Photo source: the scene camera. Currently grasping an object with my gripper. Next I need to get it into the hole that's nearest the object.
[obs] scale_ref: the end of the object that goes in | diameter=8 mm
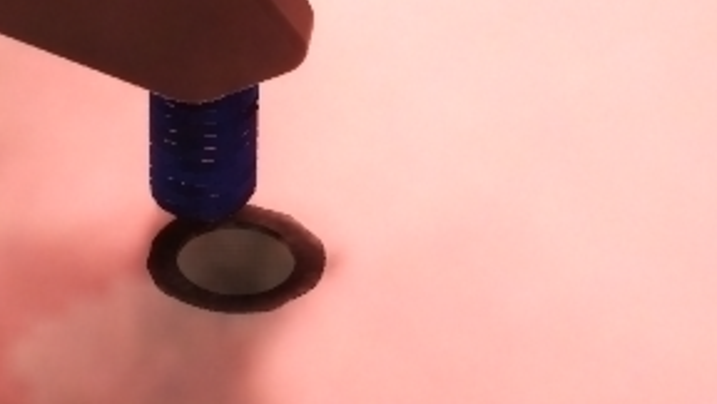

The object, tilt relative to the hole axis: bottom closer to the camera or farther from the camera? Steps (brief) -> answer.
Bottom at (203, 184)
10 mm back along its center line: (203, 89)
If it were straight, that would be at (205, 74)
The difference has a component of 13.3 px closer to the camera
At about 7.85 px/mm, that's 13.3 / 7.85 = 1.7 mm
Its rear end leans asin(1.7 / 10) = 10° that way, so its bottom points farther from the camera
Answer: Farther
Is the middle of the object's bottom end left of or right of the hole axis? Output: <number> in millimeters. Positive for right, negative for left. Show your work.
Bottom at (203, 184), hole at (235, 257)
Gap along the axis ≈ 2.8 mm
Pushed straight in, it lands at (202, 215)
Its miss has a component of 34.4 px left
Scale that way ≈ 13.4 px/mm
Offset = 34.4 / 13.4 = 2.6 mm
Answer: -2.6
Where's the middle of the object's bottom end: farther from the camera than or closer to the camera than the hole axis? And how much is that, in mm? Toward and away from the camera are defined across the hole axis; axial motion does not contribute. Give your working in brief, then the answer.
Bottom at (203, 184), hole at (235, 257)
Gap along the axis ≈ 2.8 mm
Pushed straight in, it lands at (202, 215)
Its miss has a component of 41.4 px farther from the camera
Scale that way ≈ 8.23 px/mm
Offset = 41.4 / 8.23 = 5.0 mm
Answer: Farther, 5.0 mm
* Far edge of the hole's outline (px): (236, 220)
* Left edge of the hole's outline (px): (176, 255)
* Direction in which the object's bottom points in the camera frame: [0.02, 0.73, 0.69]
